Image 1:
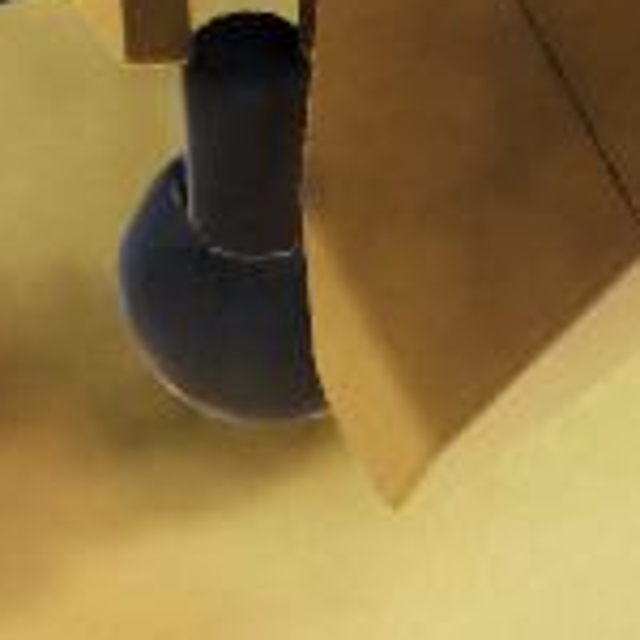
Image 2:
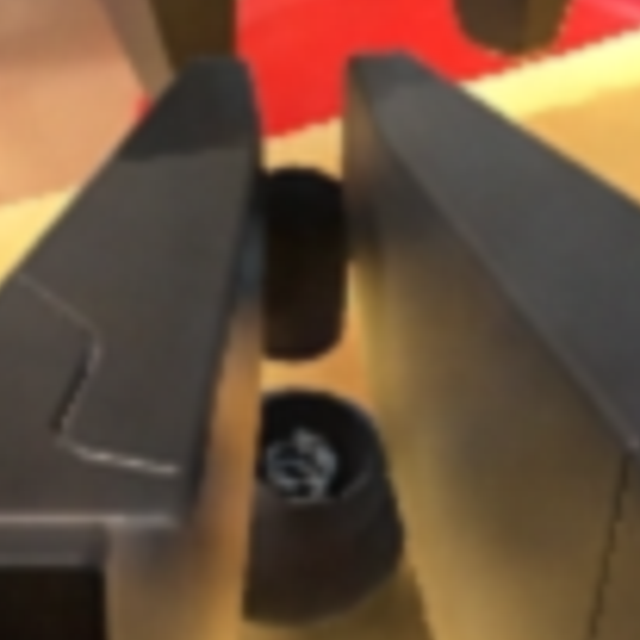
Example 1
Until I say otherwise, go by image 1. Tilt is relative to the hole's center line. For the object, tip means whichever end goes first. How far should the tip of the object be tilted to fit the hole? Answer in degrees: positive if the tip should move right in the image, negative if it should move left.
+5°
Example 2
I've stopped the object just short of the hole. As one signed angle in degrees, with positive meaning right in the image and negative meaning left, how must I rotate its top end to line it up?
-5°
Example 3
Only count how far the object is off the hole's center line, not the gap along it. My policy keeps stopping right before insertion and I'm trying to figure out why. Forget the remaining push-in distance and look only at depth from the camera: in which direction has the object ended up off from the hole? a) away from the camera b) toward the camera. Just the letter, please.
b
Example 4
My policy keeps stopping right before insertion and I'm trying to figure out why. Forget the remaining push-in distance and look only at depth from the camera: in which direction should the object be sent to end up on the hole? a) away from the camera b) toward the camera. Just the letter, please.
a
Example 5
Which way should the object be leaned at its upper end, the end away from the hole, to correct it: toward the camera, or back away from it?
Back away from it
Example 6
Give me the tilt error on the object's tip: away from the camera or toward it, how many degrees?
Away from the camera, 3°
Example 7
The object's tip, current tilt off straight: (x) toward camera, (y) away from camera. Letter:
y
